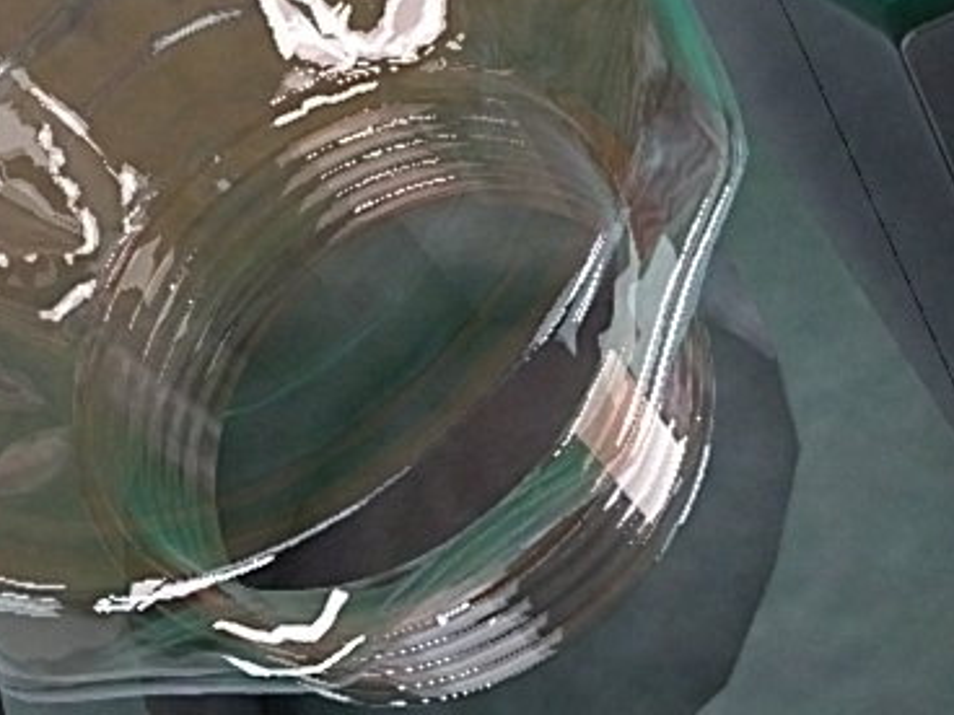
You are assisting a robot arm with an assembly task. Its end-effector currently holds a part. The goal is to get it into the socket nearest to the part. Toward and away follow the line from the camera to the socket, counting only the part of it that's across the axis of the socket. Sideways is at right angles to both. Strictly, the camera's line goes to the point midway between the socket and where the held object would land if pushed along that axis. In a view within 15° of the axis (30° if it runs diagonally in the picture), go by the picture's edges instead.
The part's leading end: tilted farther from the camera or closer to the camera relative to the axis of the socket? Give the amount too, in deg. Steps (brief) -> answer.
If it were straight, the part would be seen about 34° from end-on
It's seen about 34° from end-on
Its back end leans 34 - 34 = 0°
Answer: 0°

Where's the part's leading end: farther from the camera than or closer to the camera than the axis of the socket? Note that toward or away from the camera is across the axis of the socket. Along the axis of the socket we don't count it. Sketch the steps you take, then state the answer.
Leading end at [442, 423], socket at [440, 477]
Gap along the axis ≈ 1.7 mm
Pushed straight in, it lands at [450, 432]
Its miss has a component of 24.3 px farther from the camera
Scale that way ≈ 10.97 px/mm
Offset = 24.3 / 10.97 = 2.2 mm
Answer: farther

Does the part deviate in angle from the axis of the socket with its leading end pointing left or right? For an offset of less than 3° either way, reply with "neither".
neither
